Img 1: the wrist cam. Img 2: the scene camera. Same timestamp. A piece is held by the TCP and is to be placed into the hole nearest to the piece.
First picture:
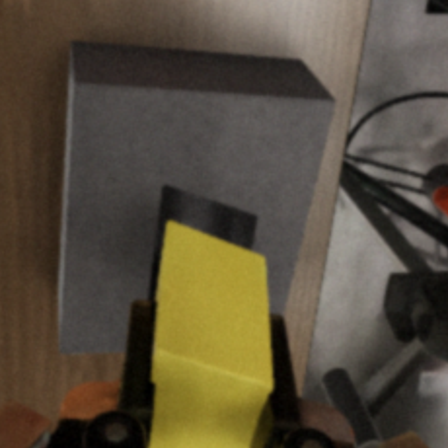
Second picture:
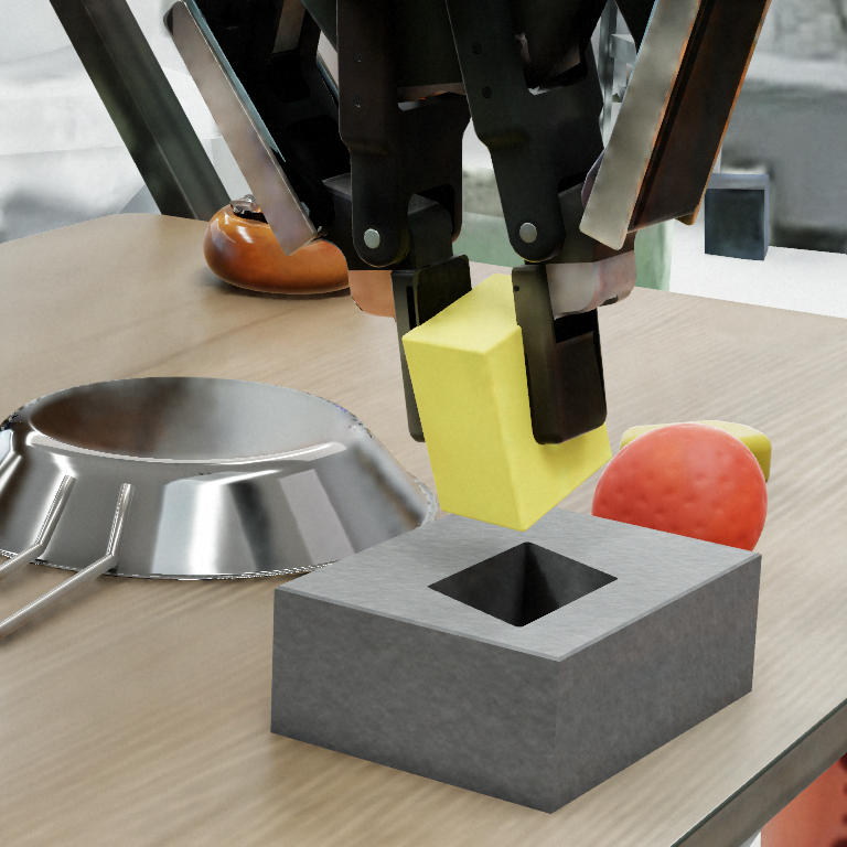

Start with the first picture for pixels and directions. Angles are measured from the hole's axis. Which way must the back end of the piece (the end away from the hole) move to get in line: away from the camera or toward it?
Toward it

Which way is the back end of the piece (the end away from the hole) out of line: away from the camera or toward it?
Away from the camera

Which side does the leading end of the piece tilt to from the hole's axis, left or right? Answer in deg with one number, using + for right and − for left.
13.2

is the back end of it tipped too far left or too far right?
left

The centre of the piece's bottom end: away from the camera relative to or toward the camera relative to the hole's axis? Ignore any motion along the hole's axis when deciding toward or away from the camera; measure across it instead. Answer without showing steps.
toward
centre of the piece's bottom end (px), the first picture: (206, 288)
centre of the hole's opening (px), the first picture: (202, 260)
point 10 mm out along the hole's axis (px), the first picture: (208, 280)
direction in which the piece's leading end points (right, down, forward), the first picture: [-0.01, -0.65, 0.76]
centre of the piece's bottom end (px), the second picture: (527, 485)
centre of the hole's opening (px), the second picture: (523, 582)
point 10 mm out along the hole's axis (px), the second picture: (525, 538)
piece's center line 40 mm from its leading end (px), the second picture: (490, 311)
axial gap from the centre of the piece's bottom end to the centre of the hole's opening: 20.2 mm
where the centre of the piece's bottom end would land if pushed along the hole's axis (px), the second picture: (523, 574)
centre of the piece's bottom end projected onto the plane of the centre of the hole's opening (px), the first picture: (194, 246)

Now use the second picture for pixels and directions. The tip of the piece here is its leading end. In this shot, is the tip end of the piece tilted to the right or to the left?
It's tilted to the right.

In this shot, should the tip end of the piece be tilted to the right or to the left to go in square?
It should be tilted to the left.

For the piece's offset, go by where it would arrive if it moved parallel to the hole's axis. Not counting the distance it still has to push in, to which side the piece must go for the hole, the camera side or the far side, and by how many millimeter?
To the camera side, 5.7 mm.

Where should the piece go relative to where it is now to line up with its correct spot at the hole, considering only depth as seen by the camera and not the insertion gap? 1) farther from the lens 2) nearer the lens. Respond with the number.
2
